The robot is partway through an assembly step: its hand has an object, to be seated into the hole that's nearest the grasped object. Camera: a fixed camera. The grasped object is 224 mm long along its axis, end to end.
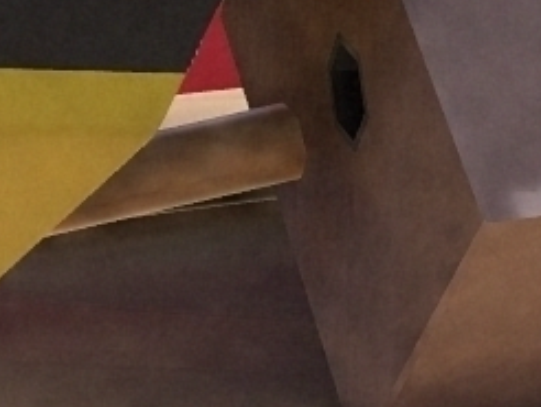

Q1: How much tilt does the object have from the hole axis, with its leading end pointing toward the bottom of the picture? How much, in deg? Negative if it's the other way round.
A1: -5.7

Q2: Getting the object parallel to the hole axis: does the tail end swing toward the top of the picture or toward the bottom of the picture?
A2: Up

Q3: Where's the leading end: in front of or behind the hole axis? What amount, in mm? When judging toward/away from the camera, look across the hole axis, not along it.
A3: Behind, 4 mm

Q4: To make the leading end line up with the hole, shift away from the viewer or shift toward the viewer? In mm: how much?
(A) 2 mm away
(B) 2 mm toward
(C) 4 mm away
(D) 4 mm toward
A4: D

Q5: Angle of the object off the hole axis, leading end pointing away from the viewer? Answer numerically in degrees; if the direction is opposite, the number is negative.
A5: 1.8

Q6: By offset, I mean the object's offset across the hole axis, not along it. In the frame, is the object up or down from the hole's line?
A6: It's down from the line in the frame.
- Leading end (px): (292, 140)
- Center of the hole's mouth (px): (347, 92)
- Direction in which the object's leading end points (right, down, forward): [0.90, -0.27, 0.35]

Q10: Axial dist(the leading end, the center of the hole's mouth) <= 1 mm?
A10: No
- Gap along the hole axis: 5 mm
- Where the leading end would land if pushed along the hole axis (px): (337, 135)
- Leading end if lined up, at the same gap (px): (300, 97)
